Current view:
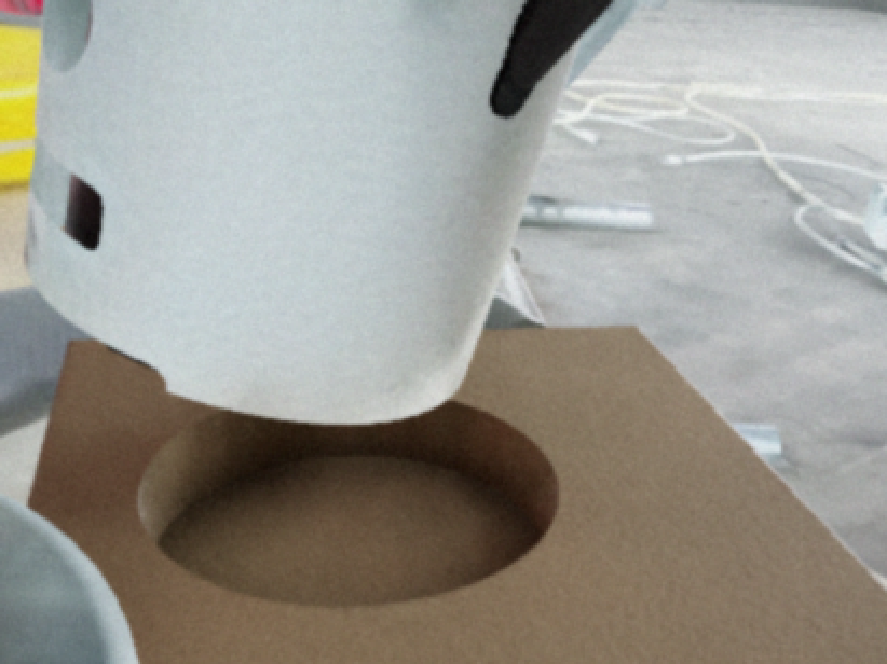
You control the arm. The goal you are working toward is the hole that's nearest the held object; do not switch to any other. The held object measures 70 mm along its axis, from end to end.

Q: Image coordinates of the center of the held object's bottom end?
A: (264, 316)
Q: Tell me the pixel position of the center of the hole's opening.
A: (358, 478)
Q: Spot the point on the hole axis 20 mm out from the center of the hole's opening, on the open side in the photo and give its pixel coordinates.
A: (361, 352)
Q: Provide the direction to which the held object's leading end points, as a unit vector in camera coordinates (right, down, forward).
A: [-0.31, 0.84, 0.44]
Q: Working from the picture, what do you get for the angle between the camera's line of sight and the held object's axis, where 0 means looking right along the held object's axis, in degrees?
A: 65°
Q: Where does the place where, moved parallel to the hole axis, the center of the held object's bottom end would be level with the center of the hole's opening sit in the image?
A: (269, 455)
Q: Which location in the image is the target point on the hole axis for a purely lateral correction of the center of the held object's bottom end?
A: (361, 338)
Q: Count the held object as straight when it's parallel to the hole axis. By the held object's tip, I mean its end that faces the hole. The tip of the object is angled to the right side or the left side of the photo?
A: It is angled to the left side.
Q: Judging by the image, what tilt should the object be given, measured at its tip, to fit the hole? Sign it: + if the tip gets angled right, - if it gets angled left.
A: 11°
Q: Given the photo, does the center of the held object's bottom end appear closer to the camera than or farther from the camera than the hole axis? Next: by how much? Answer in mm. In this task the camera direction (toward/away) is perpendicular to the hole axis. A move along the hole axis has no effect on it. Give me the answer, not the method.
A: farther, 6.6 mm
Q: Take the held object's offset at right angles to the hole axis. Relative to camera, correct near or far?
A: Near
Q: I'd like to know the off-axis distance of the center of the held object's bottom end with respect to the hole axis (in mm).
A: 14.2 mm
